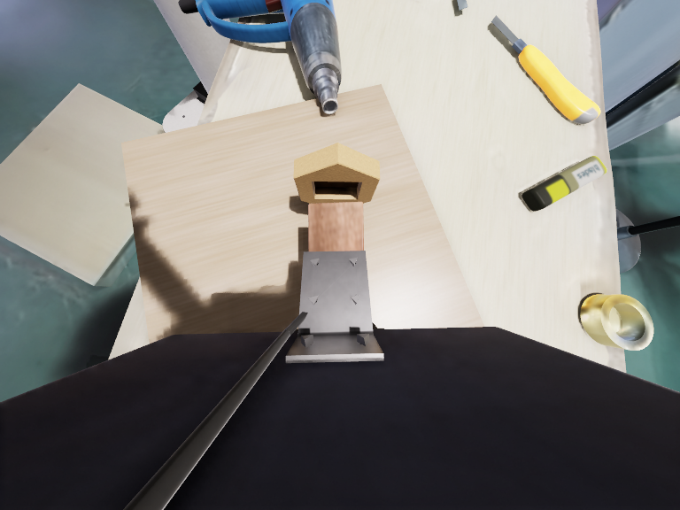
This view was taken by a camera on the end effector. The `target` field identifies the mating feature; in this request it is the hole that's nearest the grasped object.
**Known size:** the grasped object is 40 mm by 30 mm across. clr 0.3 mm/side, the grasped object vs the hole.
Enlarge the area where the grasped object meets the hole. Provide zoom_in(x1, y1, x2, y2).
zoom_in(280, 120, 430, 270)
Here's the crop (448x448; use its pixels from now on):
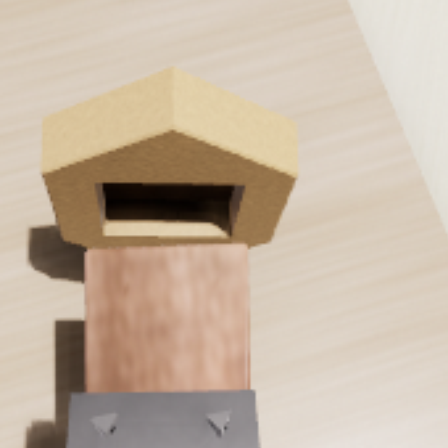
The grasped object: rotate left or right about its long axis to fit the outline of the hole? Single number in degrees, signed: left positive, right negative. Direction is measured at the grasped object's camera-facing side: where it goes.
-8
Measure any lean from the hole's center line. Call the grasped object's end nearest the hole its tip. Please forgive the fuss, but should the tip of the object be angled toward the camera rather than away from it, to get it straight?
No
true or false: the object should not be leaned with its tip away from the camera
false
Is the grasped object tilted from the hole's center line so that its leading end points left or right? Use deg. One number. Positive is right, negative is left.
0
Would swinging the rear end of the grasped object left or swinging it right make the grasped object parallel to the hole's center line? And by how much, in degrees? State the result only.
0 degrees
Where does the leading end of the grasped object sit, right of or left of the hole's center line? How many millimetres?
right, 0.7 mm
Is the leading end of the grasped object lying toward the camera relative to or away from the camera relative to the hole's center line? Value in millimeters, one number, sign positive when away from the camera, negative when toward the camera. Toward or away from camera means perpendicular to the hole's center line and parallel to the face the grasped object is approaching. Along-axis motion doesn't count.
-12.8
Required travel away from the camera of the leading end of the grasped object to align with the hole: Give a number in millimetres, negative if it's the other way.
12.8
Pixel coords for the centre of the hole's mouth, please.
[169, 212]
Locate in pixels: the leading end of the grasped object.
[171, 261]
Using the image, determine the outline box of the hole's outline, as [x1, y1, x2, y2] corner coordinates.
[94, 182, 245, 237]
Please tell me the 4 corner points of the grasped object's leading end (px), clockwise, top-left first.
[84, 248], [248, 241], [246, 273], [109, 277]
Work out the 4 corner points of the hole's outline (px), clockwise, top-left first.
[94, 182], [245, 184], [231, 237], [103, 235]
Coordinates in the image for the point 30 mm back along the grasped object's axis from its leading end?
[172, 374]
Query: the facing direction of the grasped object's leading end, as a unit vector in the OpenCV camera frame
[-0.01, -1.00, 0.04]
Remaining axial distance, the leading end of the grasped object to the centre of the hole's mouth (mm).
21.1 mm
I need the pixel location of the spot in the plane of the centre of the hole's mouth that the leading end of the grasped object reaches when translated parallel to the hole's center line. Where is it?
[171, 188]
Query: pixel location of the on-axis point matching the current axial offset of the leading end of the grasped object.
[169, 280]
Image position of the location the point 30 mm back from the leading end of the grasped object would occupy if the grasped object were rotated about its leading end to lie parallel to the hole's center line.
[172, 371]
